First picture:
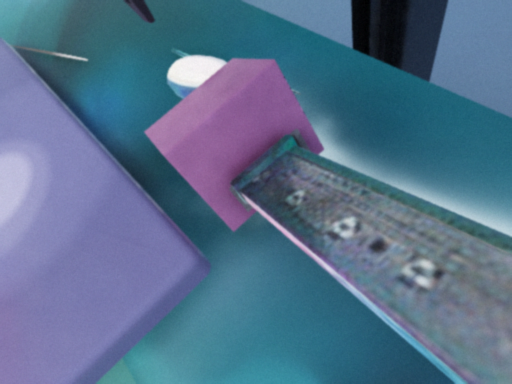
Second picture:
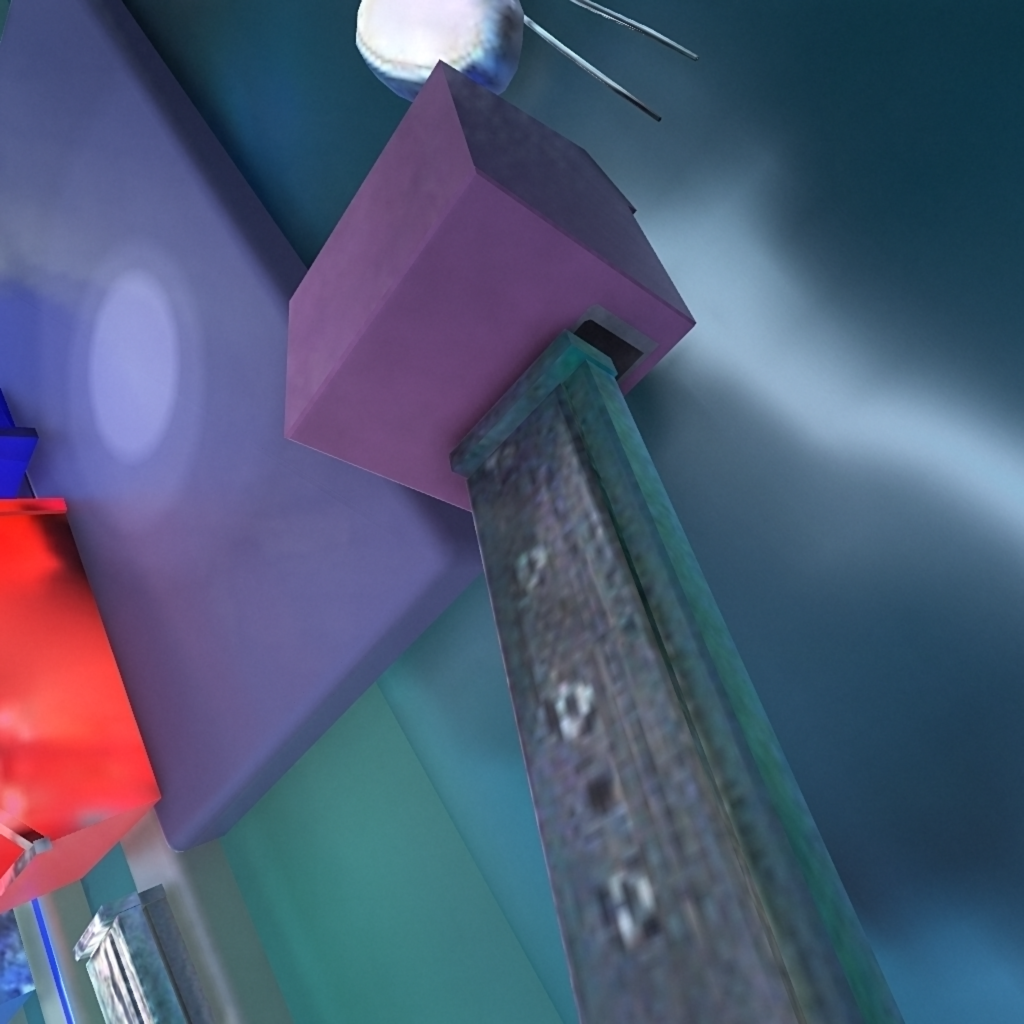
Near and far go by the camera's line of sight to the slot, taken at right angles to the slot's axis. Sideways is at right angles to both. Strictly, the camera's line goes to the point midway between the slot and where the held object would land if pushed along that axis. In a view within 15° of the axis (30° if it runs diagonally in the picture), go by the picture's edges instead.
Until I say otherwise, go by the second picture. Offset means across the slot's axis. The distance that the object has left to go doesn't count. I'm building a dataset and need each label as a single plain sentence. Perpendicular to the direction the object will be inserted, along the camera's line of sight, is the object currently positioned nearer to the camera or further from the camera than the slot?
It is positioned nearer to the camera.
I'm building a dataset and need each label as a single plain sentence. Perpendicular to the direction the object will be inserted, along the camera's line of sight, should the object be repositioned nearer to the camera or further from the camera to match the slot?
It should be repositioned further from the camera.
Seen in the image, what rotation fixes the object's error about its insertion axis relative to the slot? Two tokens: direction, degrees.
anticlockwise 1.7
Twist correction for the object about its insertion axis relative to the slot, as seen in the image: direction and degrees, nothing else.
counterclockwise 1.7°
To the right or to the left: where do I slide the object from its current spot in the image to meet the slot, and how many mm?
To the right, 5.8 mm
